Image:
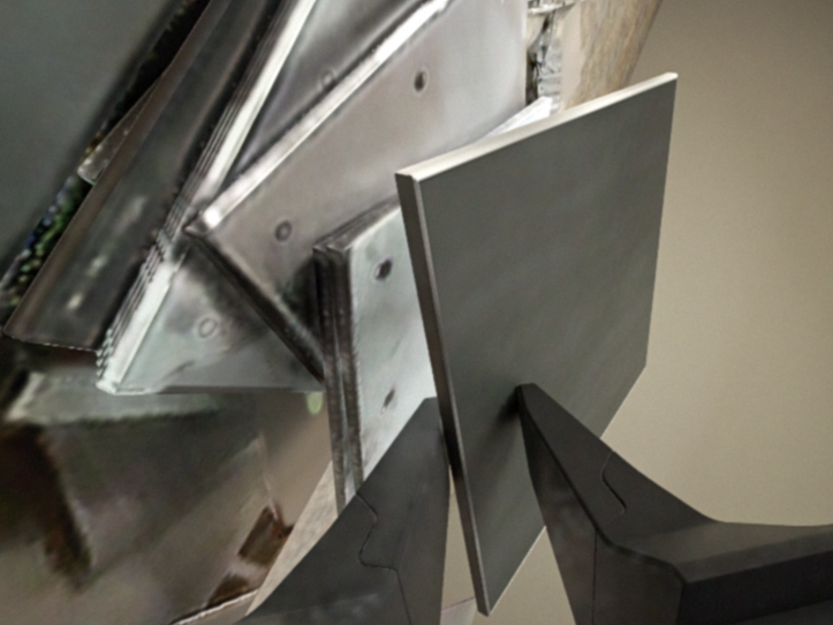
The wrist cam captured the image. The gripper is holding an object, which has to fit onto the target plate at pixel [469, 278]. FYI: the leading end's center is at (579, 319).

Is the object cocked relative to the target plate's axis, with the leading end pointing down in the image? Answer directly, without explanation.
Yes
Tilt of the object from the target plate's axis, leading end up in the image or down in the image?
Down
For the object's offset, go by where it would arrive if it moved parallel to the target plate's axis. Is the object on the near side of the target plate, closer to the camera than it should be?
Yes
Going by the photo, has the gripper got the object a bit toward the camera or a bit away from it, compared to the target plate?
A bit toward the camera, 16 mm.
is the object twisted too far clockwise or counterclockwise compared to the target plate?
clockwise
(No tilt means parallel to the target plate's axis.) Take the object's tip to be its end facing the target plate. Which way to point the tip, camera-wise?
Toward the camera.
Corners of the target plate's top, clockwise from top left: (339, 252), (552, 97), (518, 287), (368, 499)
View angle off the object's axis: 68°
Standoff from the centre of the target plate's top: 43 mm
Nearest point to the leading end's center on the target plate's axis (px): (583, 320)
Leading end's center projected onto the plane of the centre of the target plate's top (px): (454, 272)
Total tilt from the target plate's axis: 17°
